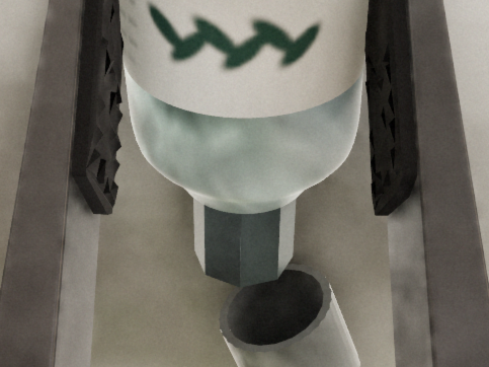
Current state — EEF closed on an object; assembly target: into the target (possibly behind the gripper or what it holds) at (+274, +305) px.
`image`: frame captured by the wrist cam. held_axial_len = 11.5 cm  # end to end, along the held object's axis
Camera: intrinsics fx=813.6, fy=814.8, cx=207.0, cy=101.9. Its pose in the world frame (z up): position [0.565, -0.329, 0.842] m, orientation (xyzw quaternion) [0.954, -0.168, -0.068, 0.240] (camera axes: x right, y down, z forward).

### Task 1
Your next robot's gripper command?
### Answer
Tilt the object's tail end 18.5° left and 6.3° away from the camera, pivoting on its leading end. Shift the object 1.4 mm right. Then guide it straight in.
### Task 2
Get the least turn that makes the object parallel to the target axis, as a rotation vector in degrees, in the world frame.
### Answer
[-1, 0, 20]
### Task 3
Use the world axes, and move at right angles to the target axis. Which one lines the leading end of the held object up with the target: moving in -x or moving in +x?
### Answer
+x
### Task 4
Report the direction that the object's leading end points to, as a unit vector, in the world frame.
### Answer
[-0.33, -0.94, -0.03]
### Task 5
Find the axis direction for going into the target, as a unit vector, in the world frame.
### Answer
[0.00, -1.00, -0.01]
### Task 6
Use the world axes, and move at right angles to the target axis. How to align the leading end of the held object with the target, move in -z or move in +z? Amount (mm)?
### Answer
+z, 0.4 mm
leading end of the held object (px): (243, 253)
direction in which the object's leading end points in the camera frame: [0.02, 0.86, 0.50]
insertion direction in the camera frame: [0.35, 0.82, 0.45]
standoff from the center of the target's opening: 14.9 mm
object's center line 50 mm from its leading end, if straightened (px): (147, 40)
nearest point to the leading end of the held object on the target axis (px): (250, 252)
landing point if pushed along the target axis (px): (267, 306)
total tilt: 19.5°
